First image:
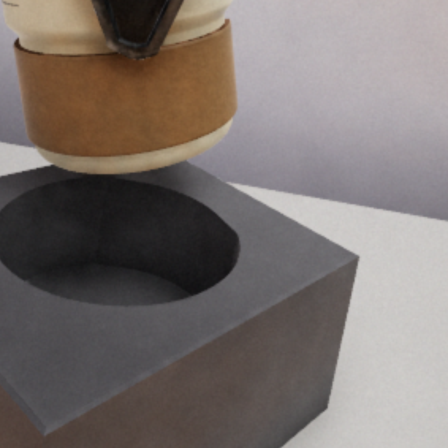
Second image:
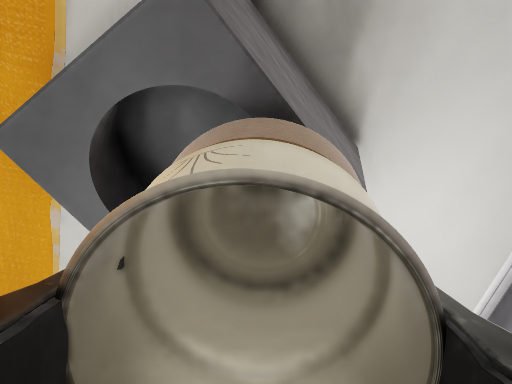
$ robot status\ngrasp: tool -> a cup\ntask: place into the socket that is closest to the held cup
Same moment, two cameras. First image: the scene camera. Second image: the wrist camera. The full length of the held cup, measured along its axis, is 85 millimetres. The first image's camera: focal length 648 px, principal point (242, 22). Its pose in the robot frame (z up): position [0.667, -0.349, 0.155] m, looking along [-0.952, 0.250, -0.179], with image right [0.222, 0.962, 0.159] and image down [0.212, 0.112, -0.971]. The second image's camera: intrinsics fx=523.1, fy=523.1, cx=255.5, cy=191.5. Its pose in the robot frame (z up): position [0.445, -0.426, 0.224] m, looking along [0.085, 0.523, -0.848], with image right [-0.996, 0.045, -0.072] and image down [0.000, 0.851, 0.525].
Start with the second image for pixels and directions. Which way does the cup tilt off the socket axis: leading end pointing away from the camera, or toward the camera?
away
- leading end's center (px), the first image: (136, 137)
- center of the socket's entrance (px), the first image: (120, 230)
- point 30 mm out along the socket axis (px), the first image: (133, 134)
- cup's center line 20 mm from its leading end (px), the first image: (130, 80)
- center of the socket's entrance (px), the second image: (183, 176)
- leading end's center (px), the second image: (262, 212)
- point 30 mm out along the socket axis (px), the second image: (166, 221)
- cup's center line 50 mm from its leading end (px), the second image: (254, 280)
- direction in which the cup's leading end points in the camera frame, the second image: [0.05, -0.32, 0.95]
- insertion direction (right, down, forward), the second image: [0.07, -0.52, 0.85]
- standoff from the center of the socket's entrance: 17.2 mm
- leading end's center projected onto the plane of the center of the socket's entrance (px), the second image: (264, 186)
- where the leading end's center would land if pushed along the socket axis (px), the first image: (130, 184)
